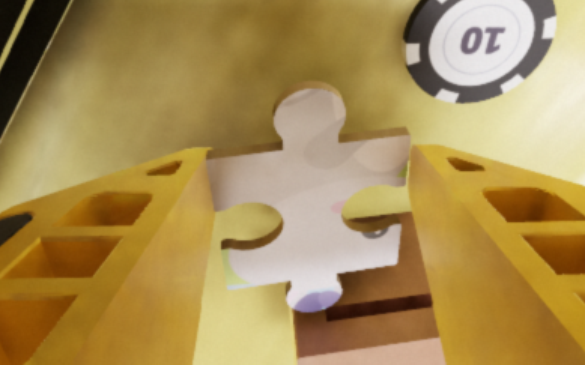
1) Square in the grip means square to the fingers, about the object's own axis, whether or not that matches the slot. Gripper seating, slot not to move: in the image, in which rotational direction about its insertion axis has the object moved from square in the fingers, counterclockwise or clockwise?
Counterclockwise
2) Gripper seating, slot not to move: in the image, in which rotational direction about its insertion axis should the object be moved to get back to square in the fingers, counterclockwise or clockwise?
Clockwise
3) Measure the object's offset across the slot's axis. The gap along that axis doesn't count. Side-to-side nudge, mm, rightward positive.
23 mm
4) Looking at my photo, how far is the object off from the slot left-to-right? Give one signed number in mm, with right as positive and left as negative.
-23 mm
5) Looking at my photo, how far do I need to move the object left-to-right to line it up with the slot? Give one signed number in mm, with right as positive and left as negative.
+23 mm
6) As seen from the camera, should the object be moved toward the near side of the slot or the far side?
far
